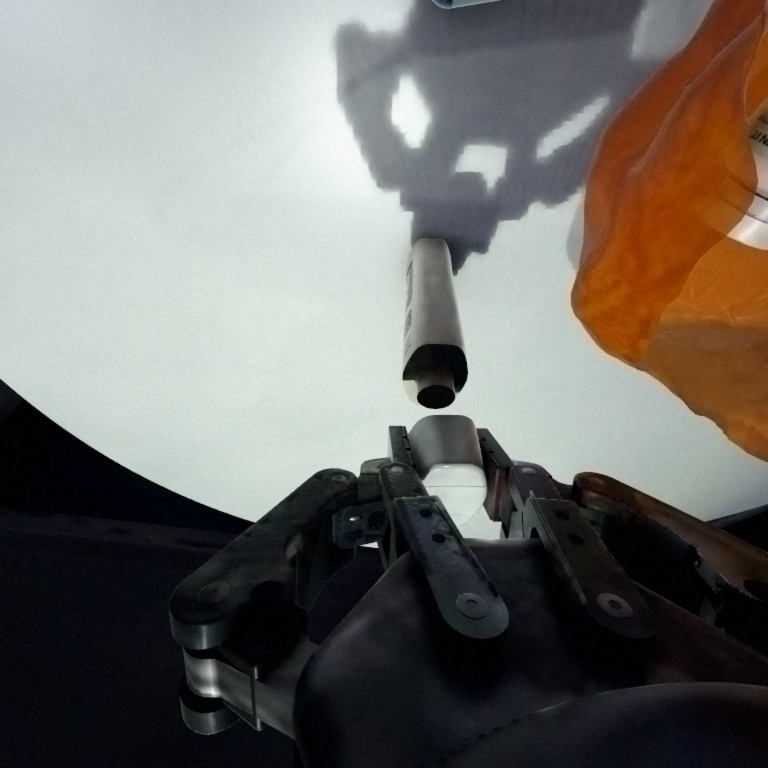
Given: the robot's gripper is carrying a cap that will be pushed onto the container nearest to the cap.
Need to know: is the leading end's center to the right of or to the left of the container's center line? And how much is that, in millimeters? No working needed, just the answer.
Left, 0.1 mm
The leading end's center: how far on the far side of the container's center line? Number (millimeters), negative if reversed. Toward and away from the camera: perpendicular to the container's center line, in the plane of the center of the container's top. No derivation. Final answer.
-2.6
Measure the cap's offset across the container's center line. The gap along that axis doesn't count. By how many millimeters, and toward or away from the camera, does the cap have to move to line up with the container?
2.6 mm away from the camera.
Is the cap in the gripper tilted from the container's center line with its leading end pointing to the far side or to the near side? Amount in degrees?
Far side, 5°
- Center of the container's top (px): [436, 397]
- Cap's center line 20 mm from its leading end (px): [446, 494]
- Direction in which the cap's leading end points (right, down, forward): [-0.03, -0.69, 0.72]
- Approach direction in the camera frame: [0.04, -0.76, 0.65]
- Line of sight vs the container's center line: 51°
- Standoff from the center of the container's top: 30.6 mm
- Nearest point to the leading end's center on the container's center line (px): [439, 454]
